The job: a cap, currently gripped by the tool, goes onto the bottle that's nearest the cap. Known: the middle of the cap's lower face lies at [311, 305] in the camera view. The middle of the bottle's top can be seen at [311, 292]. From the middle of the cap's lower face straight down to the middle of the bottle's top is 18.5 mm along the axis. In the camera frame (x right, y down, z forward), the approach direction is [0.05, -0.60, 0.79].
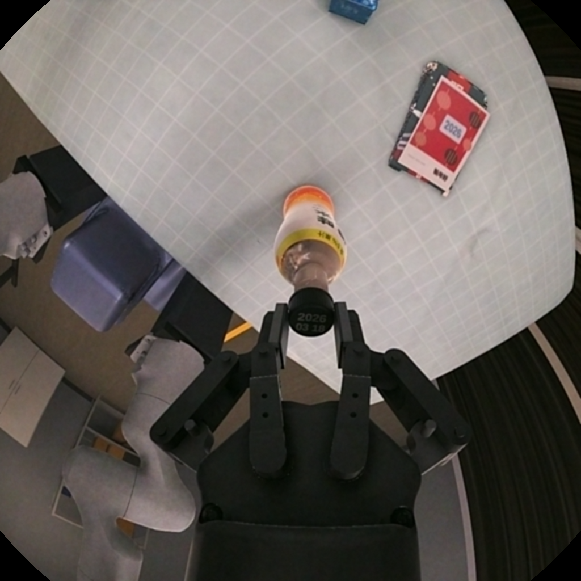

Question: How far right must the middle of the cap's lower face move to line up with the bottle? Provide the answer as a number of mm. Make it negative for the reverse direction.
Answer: 0
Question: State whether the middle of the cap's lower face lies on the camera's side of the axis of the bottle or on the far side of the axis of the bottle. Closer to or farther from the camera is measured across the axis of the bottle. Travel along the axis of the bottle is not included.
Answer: Camera's side
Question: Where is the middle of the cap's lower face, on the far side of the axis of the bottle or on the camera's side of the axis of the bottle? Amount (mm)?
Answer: 3 mm to the camera's side
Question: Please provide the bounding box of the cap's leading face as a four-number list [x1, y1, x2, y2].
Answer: [288, 286, 334, 321]
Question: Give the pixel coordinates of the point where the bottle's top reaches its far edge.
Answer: [311, 305]
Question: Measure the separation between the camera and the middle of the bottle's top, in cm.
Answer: 18.9 cm
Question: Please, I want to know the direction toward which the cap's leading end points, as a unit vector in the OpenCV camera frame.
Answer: [0.06, -0.60, 0.80]
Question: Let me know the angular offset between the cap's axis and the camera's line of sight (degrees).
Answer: 40
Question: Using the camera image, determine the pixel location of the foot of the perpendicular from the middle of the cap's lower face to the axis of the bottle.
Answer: [311, 308]
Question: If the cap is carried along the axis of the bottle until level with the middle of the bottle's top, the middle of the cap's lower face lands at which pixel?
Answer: [310, 288]
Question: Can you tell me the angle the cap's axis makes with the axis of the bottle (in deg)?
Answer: 1
